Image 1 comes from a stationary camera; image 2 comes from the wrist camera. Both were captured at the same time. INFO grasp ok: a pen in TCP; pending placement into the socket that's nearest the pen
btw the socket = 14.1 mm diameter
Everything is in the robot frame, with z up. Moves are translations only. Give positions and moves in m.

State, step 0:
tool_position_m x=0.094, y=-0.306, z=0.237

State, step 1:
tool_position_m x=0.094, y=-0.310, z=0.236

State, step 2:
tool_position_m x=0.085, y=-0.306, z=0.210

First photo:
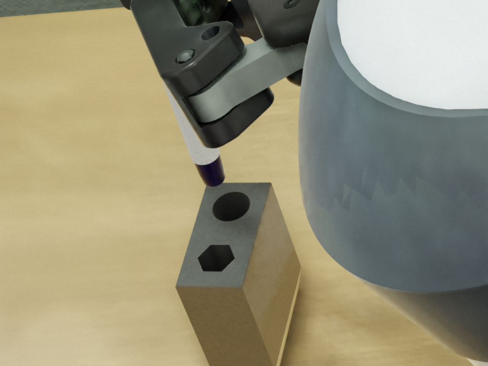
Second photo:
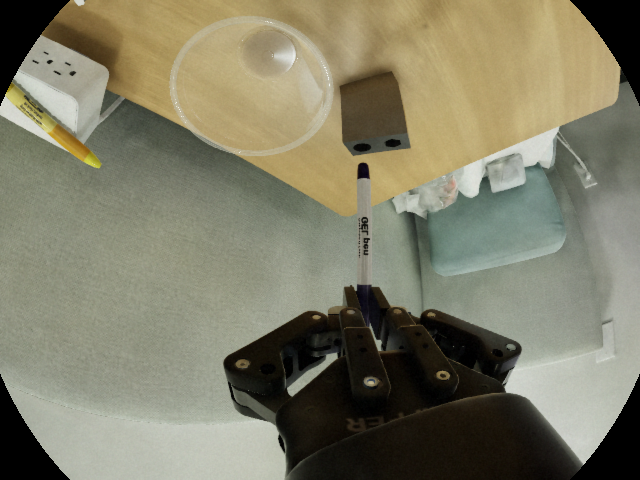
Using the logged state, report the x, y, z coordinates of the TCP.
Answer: x=0.085, y=-0.306, z=0.210

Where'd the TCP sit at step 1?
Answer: x=0.094, y=-0.310, z=0.236

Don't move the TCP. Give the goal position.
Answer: x=0.085, y=-0.306, z=0.210
